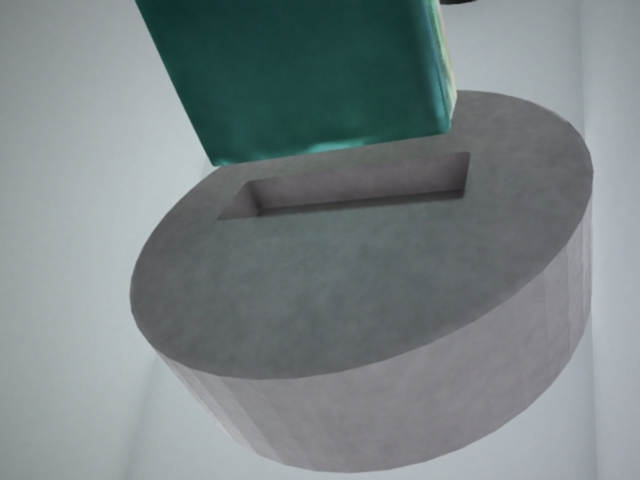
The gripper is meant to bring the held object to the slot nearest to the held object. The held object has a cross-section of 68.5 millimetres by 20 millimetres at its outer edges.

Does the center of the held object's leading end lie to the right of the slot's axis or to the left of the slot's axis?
Right
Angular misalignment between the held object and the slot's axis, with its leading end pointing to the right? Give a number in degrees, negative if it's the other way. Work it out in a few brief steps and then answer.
Leading end at (327, 136)
30 mm back along its center line: (290, 24)
If it were straight, that would be at (288, 24)
The difference has a component of 1.9 px to the right
At about 4.18 px/mm, that's 1.9 / 4.18 = 0.5 mm
Its back end leans asin(0.5 / 30) = 1° that way, so its leading end points to the left
Answer: -1
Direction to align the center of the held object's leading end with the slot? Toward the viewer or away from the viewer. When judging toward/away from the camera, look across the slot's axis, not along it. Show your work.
Leading end at (327, 136), slot at (334, 188)
Gap along the axis ≈ 10.5 mm
Pushed straight in, it lands at (339, 168)
Its miss has a component of 16.4 px away from the viewer
Scale that way ≈ 1.63 px/mm
Offset = 16.4 / 1.63 = 10.1 mm
Answer: Toward
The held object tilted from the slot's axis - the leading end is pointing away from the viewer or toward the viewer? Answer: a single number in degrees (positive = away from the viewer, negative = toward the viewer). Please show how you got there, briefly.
If it were straight, the held object would be seen about 68° from end-on
It's seen about 68° from end-on
Its back end leans 68 - 68 = 0°
Answer: 0
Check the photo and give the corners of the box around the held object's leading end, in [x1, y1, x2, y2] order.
[212, 99, 458, 169]
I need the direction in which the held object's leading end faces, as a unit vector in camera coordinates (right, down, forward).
[0.31, 0.78, 0.55]
